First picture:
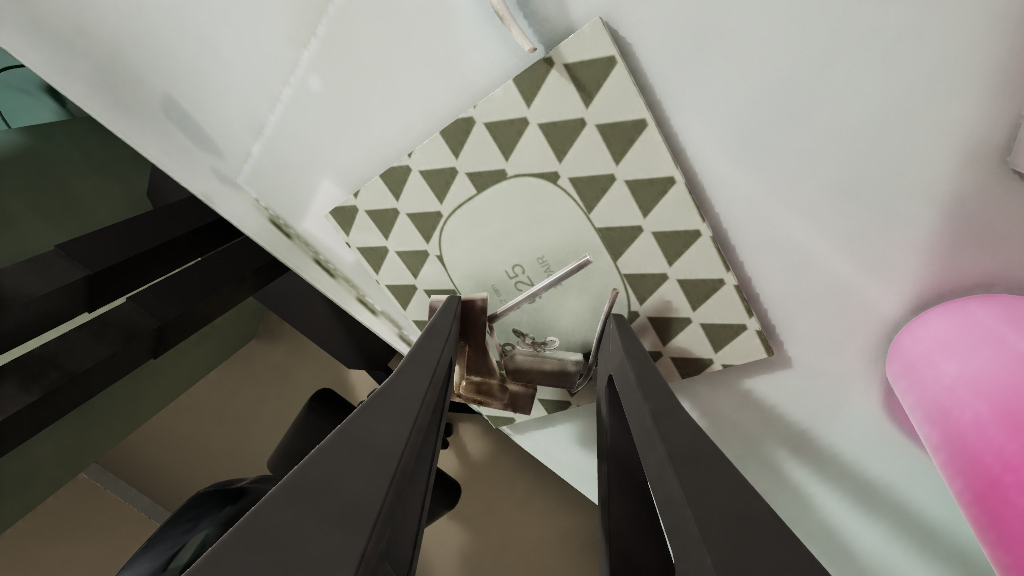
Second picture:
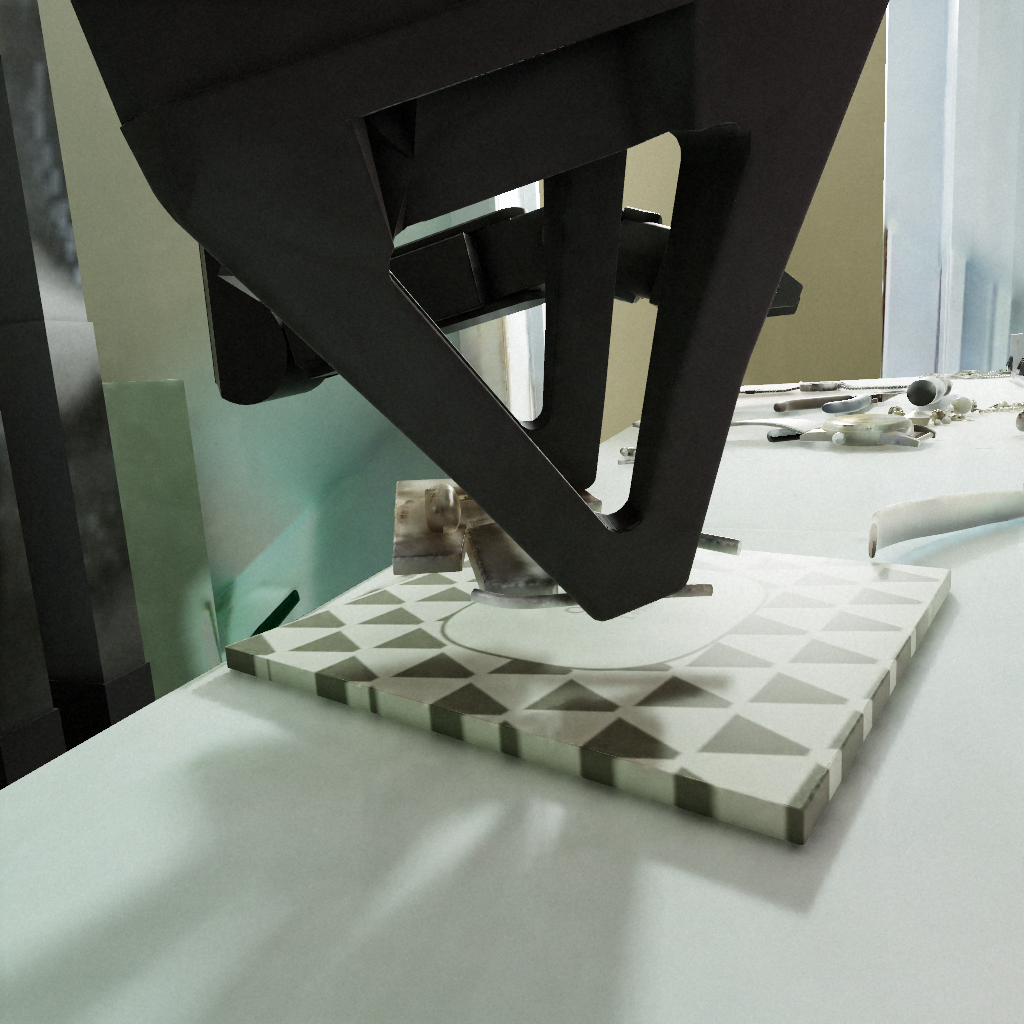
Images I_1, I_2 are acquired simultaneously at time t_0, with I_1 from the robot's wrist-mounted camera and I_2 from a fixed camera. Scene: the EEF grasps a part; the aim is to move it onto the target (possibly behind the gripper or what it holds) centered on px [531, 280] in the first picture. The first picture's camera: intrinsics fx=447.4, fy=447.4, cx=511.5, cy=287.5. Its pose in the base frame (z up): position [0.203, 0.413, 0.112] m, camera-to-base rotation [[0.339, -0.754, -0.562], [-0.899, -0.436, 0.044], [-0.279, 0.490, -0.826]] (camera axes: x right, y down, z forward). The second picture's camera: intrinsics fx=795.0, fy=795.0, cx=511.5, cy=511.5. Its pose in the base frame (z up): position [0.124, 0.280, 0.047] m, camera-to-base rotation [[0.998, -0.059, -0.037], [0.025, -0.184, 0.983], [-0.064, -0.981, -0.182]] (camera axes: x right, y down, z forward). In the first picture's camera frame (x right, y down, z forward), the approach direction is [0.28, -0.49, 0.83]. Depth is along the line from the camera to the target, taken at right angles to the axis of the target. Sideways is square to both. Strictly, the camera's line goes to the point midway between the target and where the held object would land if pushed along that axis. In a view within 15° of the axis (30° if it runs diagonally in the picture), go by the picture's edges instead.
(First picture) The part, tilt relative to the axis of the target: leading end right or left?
left
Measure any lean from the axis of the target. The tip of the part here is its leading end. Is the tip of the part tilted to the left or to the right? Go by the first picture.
The tip is tilted to the left.
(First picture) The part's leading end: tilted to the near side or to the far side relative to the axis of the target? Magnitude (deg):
5° to the far side
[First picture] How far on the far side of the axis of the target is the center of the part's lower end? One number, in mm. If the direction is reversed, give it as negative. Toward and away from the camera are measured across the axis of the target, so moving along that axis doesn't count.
12.8
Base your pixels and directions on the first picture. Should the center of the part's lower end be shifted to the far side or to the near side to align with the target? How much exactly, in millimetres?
12.8 mm to the near side
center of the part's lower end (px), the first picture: (513, 342)
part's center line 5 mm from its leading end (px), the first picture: (512, 354)
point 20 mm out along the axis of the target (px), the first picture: (512, 318)
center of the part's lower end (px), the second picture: (532, 541)
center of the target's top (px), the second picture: (609, 605)
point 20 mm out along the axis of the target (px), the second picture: (604, 492)
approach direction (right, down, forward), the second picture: [0.06, 0.98, 0.18]
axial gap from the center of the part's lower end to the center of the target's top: 12.9 mm
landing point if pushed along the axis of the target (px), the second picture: (536, 614)
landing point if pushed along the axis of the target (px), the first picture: (525, 317)
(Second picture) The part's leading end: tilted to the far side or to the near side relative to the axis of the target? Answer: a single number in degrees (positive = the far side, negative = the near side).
13
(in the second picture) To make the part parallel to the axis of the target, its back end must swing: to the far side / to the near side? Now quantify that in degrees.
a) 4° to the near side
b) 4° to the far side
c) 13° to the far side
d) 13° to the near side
c
